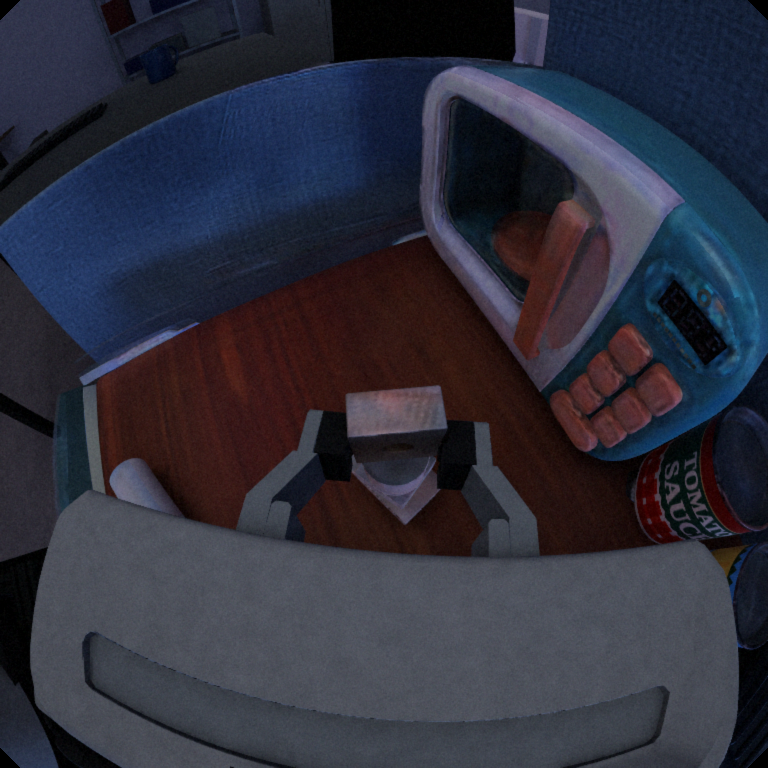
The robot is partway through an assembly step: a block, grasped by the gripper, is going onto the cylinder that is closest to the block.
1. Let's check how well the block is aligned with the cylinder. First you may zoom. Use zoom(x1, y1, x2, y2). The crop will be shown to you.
zoom(330, 390, 460, 520)
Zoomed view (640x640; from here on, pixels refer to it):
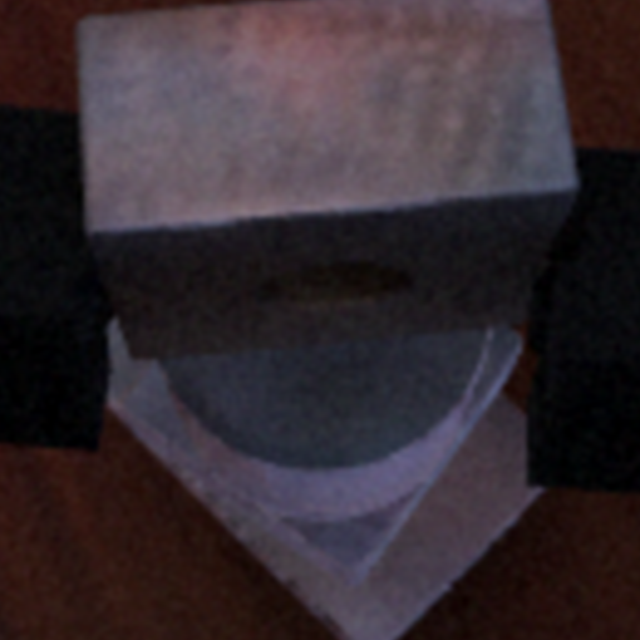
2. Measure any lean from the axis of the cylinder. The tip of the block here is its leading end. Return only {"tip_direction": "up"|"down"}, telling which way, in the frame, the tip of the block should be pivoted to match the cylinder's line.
{"tip_direction": "up"}
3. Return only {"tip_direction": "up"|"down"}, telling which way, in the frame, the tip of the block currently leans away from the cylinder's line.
{"tip_direction": "down"}
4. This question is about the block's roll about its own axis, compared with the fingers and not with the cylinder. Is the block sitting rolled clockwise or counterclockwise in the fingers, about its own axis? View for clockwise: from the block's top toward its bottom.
Counterclockwise
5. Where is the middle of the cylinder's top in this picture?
[320, 303]
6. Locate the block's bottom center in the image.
[319, 253]
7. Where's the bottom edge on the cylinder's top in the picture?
[322, 475]
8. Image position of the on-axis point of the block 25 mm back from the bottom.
[322, 125]
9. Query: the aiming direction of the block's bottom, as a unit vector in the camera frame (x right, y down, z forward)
[0.02, 0.46, 0.89]
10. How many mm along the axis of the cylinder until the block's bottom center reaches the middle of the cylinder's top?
Hard to tell when looking along the axis: about 5 to 21 mm. A look from the side would help.
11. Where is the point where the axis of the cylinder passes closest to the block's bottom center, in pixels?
[319, 247]
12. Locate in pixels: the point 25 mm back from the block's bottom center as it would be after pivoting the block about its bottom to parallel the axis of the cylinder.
[317, 141]
